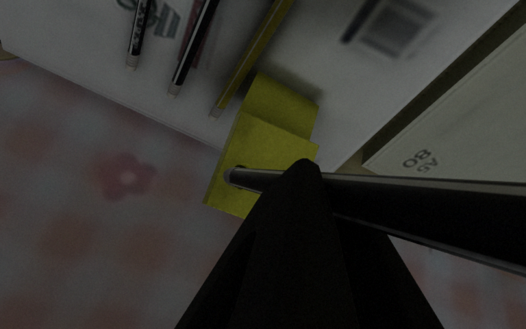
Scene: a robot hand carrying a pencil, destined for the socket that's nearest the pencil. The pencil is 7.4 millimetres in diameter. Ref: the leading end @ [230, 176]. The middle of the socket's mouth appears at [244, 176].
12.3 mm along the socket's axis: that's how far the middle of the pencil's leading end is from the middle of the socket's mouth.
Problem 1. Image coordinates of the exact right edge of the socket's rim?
[257, 176]
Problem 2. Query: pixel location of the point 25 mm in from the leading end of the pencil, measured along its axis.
[244, 178]
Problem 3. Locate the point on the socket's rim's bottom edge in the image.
[244, 190]
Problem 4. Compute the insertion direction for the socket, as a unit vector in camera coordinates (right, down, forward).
[-0.28, 0.06, 0.96]
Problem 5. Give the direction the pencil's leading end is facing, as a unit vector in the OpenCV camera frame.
[-0.28, 0.00, 0.96]
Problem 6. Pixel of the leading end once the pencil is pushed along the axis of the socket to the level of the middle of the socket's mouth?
[225, 176]
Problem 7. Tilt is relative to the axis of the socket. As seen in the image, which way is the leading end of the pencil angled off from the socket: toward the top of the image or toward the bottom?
top
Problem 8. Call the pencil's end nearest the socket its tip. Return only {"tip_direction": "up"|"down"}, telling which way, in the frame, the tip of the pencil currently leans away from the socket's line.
{"tip_direction": "up"}
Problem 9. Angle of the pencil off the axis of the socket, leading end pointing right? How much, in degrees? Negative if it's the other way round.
0.1
